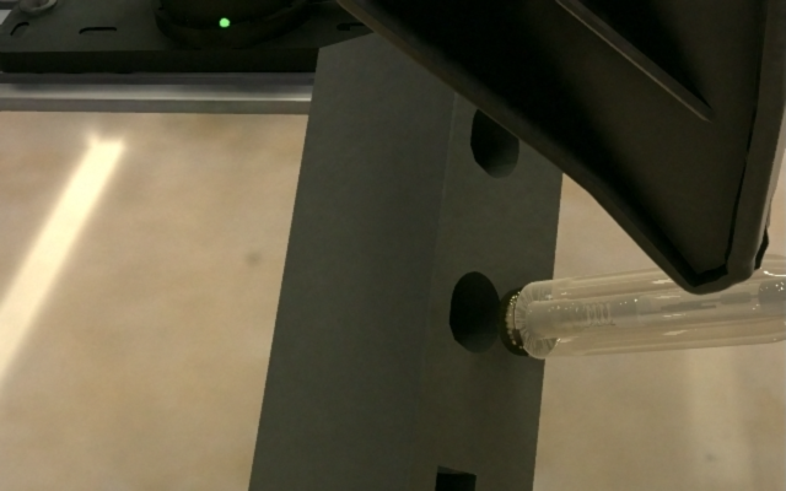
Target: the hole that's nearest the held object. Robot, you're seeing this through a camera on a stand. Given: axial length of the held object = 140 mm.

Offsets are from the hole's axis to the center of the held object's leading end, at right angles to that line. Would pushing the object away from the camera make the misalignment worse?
Yes
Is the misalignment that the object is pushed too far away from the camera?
Yes
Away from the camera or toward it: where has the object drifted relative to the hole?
Away from it
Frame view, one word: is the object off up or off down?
down
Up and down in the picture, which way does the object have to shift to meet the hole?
Up
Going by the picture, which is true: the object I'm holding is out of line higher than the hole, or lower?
lower
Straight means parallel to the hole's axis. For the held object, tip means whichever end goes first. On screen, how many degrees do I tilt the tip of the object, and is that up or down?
1.9°, up
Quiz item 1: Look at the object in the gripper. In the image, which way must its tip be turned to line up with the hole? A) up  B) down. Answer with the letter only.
A
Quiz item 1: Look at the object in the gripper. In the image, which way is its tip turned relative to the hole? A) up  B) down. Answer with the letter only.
B
